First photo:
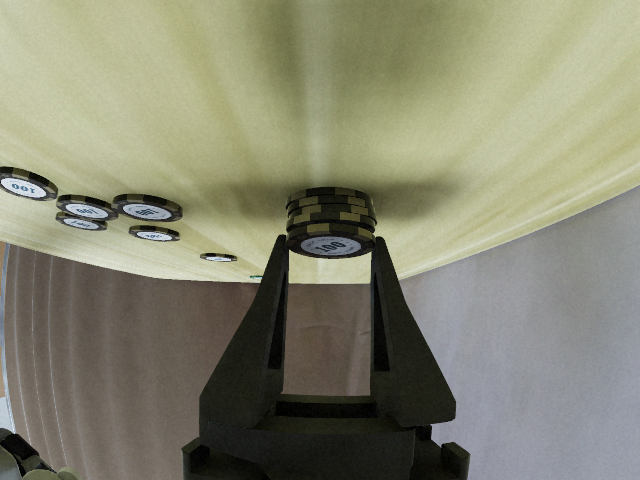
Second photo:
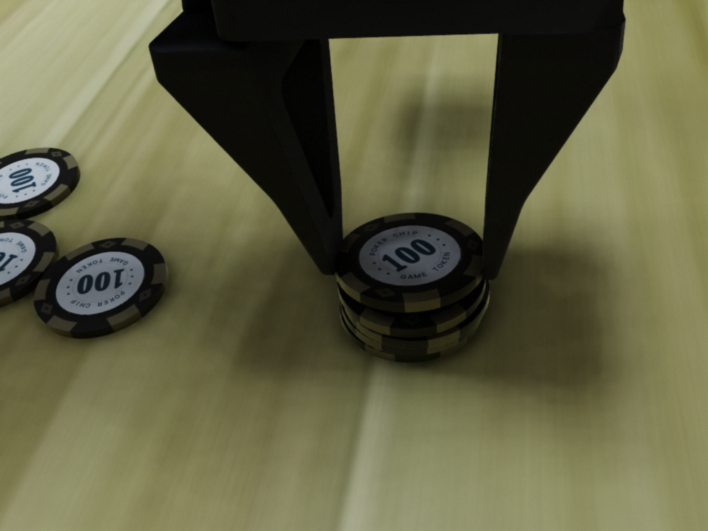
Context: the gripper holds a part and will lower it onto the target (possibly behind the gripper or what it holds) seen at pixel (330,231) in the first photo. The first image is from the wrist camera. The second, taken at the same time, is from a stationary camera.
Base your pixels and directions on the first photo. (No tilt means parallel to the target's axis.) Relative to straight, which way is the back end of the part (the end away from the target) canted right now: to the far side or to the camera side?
Camera side

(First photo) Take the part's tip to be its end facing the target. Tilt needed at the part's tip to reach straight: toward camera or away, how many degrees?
Toward, 7°
